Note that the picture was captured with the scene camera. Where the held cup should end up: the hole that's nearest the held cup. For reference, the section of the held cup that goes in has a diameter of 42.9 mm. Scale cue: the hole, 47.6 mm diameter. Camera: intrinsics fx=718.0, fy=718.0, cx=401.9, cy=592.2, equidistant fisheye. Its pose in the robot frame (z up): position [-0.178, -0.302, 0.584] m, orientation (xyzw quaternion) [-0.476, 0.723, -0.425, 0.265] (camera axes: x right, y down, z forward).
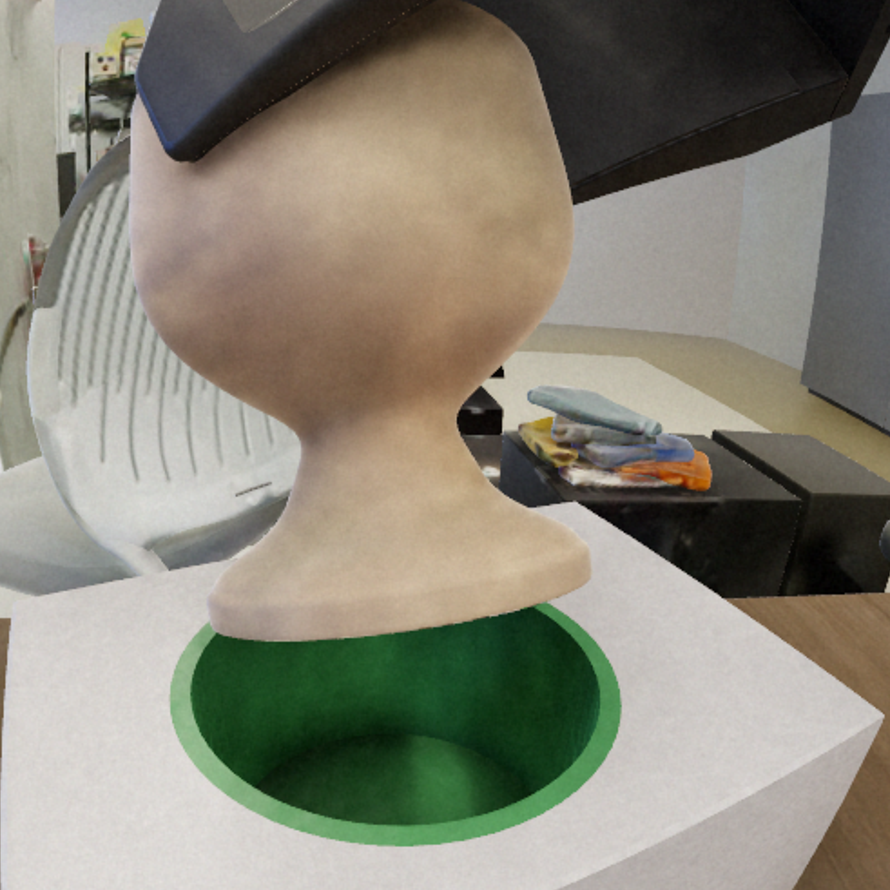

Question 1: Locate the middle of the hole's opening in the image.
(395, 670)
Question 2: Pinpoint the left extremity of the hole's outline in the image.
(194, 664)
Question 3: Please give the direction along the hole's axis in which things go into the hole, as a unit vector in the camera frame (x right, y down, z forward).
[-0.02, 0.87, 0.50]
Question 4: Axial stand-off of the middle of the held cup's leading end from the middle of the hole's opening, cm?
0.99 cm
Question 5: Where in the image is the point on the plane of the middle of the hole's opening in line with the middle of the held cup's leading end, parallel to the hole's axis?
(398, 671)
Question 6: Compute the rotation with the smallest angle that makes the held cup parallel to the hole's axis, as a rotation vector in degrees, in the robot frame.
[-1, -24, 0]
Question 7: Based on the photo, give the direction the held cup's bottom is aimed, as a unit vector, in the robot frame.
[-0.40, 0.01, -0.92]
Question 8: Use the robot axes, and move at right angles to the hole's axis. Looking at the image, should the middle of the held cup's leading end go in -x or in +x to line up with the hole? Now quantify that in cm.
0.03 cm +x
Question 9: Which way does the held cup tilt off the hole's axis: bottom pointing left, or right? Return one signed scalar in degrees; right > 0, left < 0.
9
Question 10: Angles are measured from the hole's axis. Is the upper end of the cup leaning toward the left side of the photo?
Yes
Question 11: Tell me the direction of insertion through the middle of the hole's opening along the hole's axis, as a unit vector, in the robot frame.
[0.00, 0.00, -1.00]
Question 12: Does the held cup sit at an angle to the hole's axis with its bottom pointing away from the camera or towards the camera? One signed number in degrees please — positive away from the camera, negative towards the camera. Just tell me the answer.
-22
